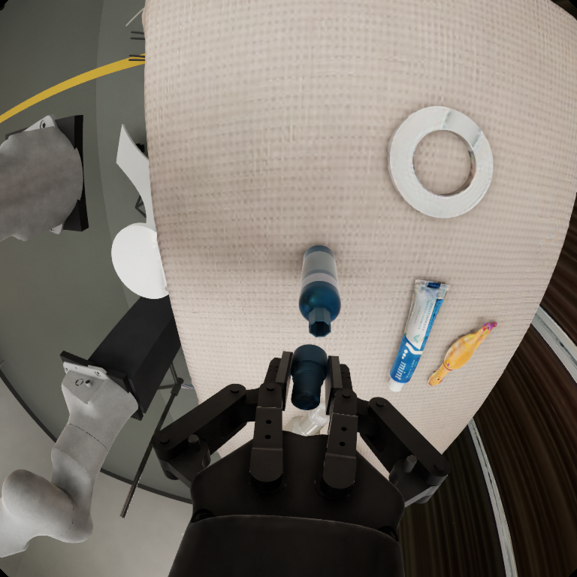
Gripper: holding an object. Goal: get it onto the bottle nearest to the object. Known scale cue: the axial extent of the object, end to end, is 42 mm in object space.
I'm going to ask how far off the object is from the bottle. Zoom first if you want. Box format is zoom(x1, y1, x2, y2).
zoom(230, 270, 400, 440)
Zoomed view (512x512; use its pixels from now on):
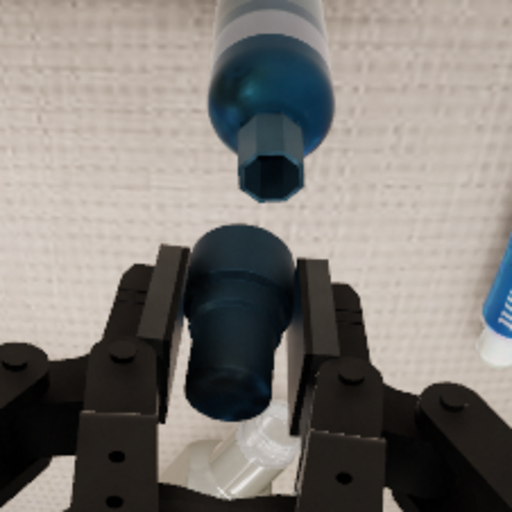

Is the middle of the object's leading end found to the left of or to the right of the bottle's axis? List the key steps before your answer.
Leading end at (242, 262), bottle at (271, 177)
Gap along the axis ≈ 34.0 mm
Pushed straight on, it lands at (245, 172)
Its miss has a component of 25.6 px to the left
Scale that way ≈ 3.76 px/mm
Offset = 25.6 / 3.76 = 6.8 mm
=> left

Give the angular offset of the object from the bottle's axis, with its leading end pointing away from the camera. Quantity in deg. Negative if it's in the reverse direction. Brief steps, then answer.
If it were straight, the object would be seen about 45° from end-on
It's seen about 42° from end-on
Its back end leans 45 - 42 = 3° nearer to the camera, so its leading end points further from the camera
=> 3

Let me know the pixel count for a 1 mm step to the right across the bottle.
3.8

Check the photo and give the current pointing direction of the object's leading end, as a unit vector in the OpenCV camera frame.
[0.11, -0.46, 0.88]

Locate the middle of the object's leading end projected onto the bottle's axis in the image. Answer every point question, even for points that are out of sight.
(271, 267)

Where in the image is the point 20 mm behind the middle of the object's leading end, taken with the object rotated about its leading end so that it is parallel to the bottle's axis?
(240, 326)
